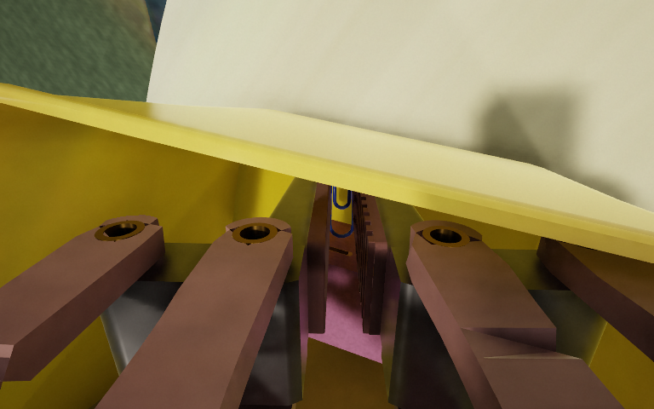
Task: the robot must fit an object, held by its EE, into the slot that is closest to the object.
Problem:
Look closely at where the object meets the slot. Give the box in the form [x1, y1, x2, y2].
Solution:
[280, 170, 390, 280]
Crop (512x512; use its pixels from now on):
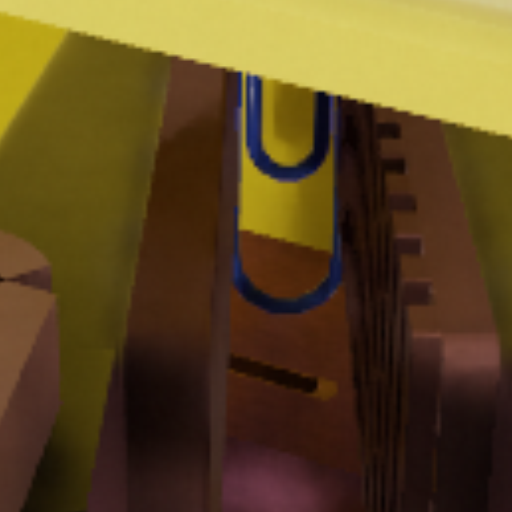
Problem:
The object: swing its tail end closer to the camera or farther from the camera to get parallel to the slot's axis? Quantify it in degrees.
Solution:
10.7 deg closer
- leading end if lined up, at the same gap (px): (260, 308)
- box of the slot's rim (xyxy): [178, 343, 319, 392]
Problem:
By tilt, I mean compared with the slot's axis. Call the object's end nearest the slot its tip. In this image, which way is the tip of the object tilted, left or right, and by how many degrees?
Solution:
Right, 10.3 degrees
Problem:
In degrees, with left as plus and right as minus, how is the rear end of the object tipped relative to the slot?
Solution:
+10.3°
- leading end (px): (284, 314)
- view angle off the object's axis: 78.6 deg
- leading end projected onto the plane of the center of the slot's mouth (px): (272, 373)
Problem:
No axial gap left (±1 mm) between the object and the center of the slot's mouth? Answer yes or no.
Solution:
no
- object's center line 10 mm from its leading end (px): (287, 174)
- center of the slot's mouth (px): (248, 367)
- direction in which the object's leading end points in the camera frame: [-0.01, 0.99, 0.10]
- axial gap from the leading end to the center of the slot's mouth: 4.6 mm
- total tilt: 14.8 deg
